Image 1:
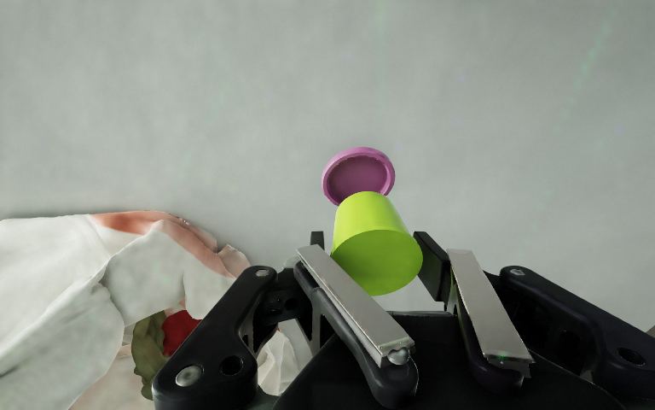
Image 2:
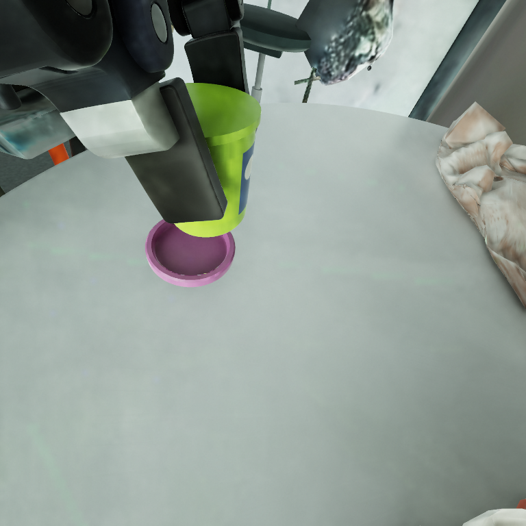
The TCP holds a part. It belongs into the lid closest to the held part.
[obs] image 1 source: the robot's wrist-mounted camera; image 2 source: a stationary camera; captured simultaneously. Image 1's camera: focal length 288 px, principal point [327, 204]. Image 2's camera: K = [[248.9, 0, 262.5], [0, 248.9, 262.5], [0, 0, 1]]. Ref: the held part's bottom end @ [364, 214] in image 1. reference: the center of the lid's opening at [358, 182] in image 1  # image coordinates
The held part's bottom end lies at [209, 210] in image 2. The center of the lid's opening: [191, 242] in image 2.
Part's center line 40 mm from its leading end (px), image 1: [376, 256]
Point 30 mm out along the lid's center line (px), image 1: [363, 210]
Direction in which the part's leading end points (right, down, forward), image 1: [-0.04, -0.51, 0.86]
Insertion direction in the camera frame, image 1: [-0.02, -0.62, 0.79]
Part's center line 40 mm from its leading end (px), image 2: [198, 123]
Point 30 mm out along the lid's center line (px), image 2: [188, 199]
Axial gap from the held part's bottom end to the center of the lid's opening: 23.7 mm
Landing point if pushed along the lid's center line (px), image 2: [208, 242]
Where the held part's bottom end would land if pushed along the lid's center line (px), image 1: [360, 193]

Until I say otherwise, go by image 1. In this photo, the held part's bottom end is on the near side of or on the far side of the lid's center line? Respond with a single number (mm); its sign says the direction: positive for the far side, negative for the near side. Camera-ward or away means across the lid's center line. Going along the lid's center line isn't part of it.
9.4

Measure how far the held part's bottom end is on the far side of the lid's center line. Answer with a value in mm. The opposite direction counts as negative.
9.4

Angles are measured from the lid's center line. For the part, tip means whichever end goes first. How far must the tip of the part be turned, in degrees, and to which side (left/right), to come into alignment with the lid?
2.7 degrees, right

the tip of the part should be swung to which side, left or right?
right

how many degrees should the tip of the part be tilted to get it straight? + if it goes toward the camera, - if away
+6.5°
